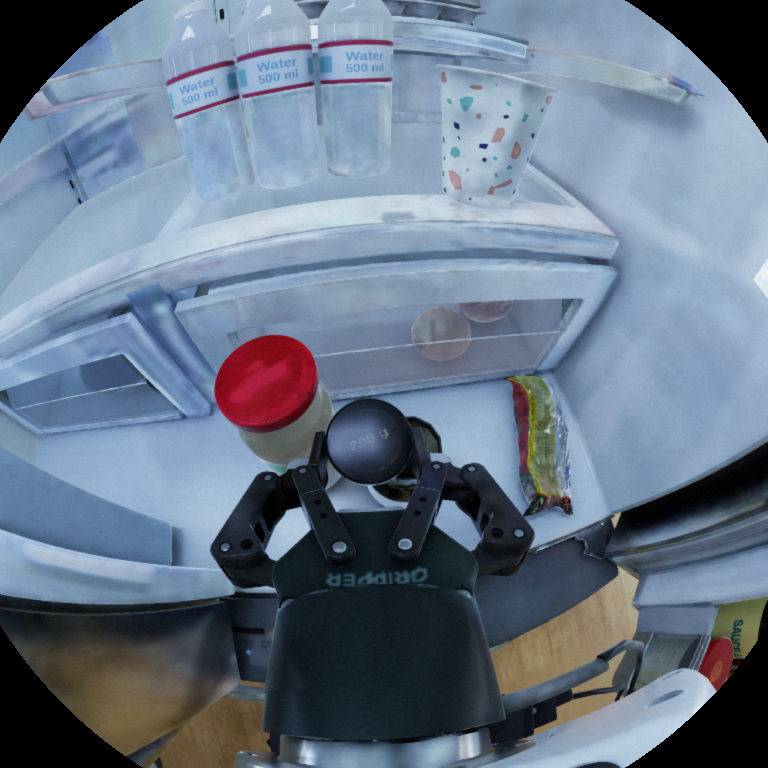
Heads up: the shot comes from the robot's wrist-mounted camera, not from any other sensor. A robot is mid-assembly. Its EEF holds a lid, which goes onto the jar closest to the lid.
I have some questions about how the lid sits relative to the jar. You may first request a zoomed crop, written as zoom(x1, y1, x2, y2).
zoom(270, 350, 490, 570)
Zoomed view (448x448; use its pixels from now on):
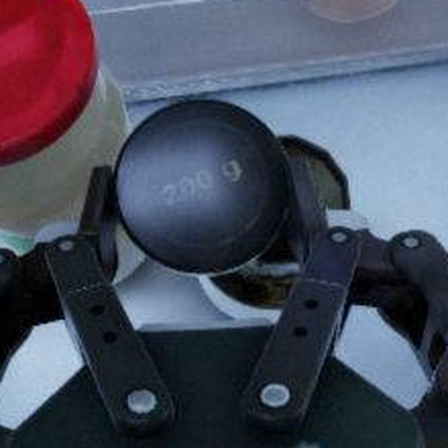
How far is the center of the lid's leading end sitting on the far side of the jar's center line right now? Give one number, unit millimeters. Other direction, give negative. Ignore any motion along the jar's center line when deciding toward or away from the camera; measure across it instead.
-6.7
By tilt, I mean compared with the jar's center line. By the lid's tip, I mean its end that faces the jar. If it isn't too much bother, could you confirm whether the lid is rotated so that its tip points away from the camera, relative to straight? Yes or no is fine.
Yes
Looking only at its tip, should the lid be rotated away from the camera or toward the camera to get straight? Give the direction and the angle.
Toward the camera, 9.9°
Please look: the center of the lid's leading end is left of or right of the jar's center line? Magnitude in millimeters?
Left, 27.9 mm
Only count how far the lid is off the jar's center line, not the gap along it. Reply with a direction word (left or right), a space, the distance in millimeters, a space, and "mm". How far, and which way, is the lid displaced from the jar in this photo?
left 27.9 mm
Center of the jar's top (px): [281, 197]
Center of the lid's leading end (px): [202, 190]
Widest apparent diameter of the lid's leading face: 173 px
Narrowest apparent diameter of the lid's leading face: 168 px
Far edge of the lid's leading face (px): [211, 108]
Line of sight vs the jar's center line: 21.0 degrees
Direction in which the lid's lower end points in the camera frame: [-0.02, 0.37, 0.93]
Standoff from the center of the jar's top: 18.7 mm
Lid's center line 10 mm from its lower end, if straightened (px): [201, 179]
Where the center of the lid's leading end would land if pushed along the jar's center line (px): [204, 208]
